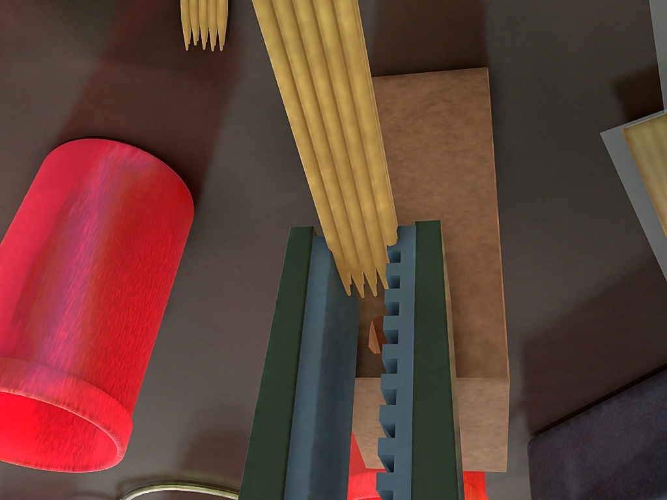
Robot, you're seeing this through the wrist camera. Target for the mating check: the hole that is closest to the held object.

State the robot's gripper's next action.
Move the held object 4 mm to the right. Then guide it straight in.
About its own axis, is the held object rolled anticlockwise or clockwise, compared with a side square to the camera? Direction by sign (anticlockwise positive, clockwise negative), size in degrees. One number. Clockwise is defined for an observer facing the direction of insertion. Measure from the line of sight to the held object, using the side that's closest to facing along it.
-14
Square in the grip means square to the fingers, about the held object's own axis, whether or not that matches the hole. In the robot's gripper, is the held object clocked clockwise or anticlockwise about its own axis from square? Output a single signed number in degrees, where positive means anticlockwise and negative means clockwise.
1
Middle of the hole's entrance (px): (408, 334)
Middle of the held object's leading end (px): (376, 291)
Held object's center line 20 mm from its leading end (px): (355, 205)
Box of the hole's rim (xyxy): [367, 314, 449, 353]
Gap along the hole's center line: 14 mm
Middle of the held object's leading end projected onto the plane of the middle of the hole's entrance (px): (386, 338)
